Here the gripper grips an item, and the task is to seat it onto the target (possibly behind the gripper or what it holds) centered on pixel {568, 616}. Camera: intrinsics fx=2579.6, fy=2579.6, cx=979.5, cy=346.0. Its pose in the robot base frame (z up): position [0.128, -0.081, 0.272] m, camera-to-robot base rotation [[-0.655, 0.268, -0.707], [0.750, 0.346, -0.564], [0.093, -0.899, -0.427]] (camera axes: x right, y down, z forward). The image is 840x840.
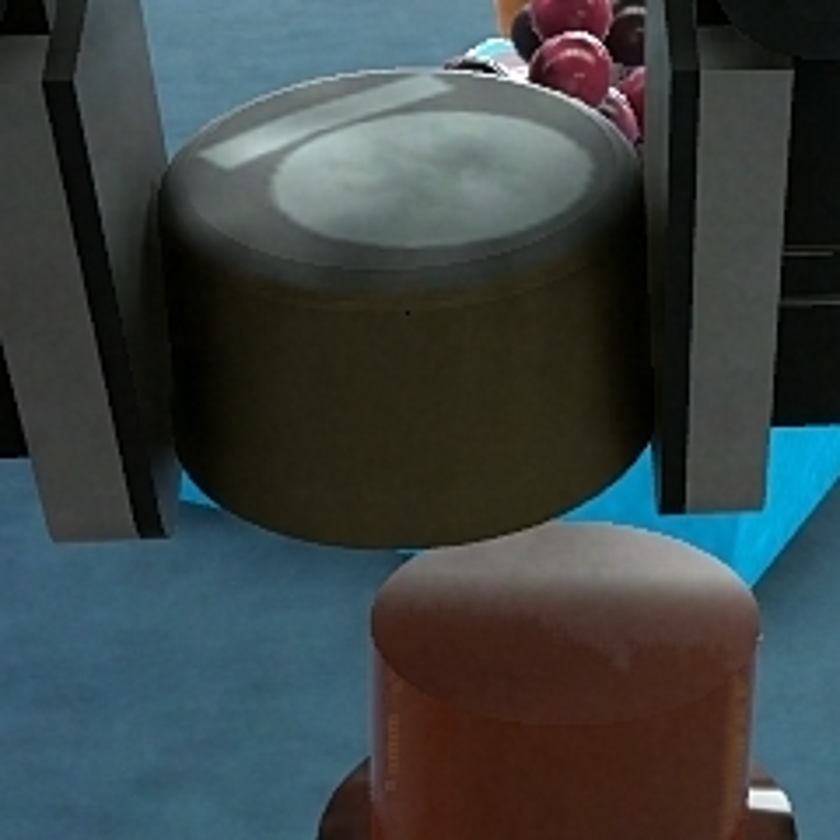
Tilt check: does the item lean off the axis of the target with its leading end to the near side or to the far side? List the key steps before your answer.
If it were straight, the item would be seen about 63° from end-on
It's seen about 57° from end-on
Its tail end leans 63 - 57 = 6° to the near side, so its leading end points to the far side
Answer: Far side

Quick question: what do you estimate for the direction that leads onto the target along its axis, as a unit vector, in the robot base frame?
[0.00, 0.00, -1.00]

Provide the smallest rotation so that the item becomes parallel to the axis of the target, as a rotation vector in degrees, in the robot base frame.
[2, -6, 0]

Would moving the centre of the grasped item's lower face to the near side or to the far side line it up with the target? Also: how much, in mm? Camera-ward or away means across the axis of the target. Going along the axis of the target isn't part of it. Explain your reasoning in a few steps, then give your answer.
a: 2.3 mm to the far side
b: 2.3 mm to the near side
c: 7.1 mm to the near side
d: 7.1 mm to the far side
Leading end at (420, 411), target at (568, 616)
Gap along the axis ≈ 11.1 mm
Pushed straight on, it lands at (420, 560)
Its miss has a component of 56.4 px to the far side
Scale that way ≈ 7.92 px/mm
Offset = 56.4 / 7.92 = 7.1 mm
Answer: c

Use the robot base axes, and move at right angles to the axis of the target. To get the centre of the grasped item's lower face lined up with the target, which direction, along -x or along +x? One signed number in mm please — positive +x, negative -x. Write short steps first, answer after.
Move right ≈ 9.6 mm, along [-0.77, 0.64, 0.00]
Move to the far side ≈ -7.1 mm, along [-0.64, -0.77, 0.00]
x: 9.6 × -0.77 + -7.1 × -0.64 = -2.8 mm
Answer: -2.8

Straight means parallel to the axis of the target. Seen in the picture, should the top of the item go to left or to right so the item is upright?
right

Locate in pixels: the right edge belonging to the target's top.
(762, 615)

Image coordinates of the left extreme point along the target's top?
(368, 617)

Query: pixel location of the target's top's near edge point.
(571, 726)

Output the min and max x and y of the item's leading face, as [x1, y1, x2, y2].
[173, 290, 660, 553]

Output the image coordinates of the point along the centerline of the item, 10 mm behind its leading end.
(410, 278)

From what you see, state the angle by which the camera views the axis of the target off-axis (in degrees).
58°

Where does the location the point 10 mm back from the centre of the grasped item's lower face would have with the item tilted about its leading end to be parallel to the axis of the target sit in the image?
(420, 270)

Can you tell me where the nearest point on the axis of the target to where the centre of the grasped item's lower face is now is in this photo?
(572, 465)
